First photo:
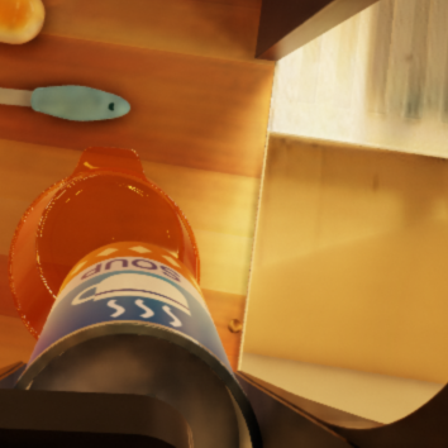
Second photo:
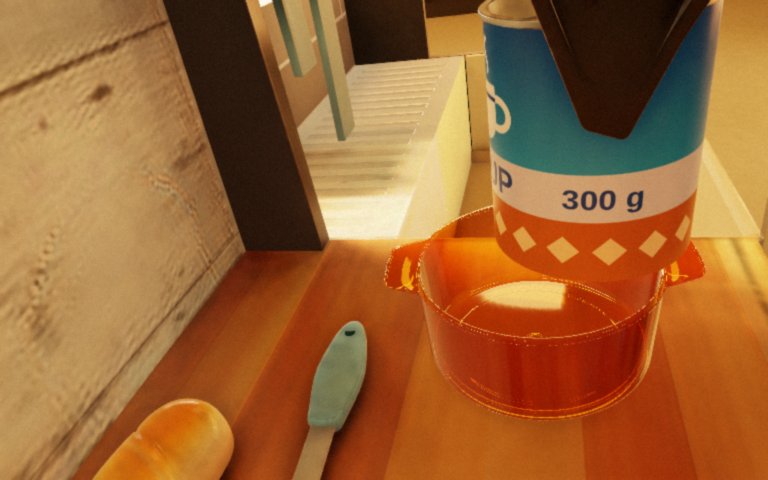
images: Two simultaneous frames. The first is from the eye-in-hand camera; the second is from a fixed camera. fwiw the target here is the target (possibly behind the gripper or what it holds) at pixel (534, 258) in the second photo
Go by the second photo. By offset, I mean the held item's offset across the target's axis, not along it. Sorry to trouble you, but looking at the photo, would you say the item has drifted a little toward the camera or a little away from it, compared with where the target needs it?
away

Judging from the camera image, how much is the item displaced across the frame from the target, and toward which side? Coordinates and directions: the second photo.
17.8 mm toward the right

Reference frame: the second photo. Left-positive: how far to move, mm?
17.8 mm
